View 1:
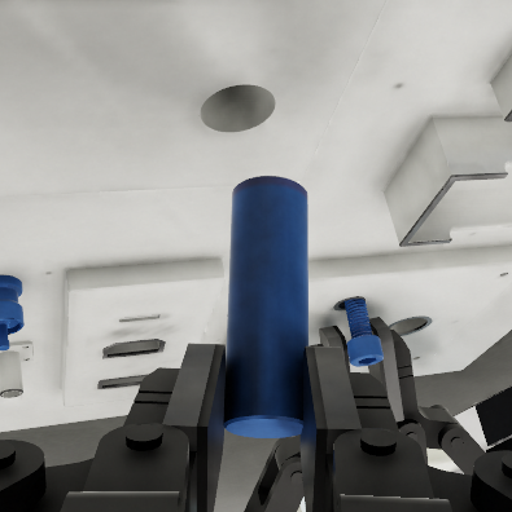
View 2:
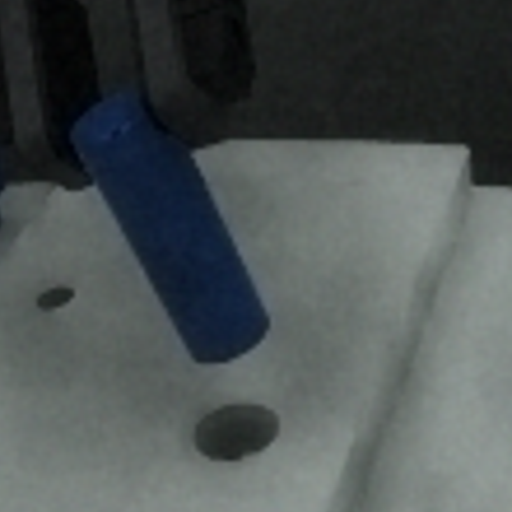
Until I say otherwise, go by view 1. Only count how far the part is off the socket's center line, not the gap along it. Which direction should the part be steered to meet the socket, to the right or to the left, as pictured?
It should be steered to the left.

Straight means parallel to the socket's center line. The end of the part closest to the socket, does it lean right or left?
It leans right.
